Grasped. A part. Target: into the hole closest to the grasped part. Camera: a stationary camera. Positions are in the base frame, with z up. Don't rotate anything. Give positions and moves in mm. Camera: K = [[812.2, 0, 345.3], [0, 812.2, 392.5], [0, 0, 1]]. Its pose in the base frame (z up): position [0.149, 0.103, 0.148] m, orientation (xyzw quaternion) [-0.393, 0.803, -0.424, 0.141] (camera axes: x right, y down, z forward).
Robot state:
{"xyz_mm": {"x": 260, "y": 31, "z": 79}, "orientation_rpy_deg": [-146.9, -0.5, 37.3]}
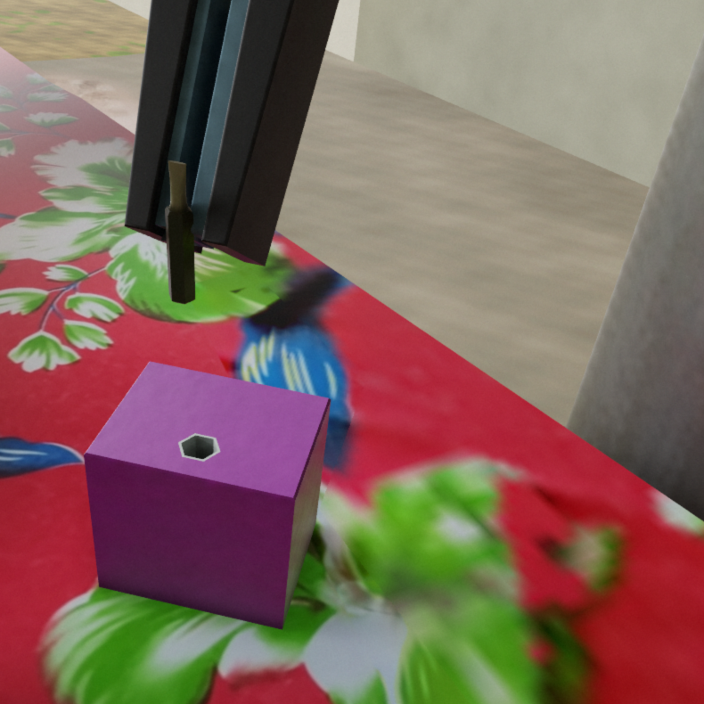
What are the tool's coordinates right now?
{"x": 260, "y": 31, "z": 79}
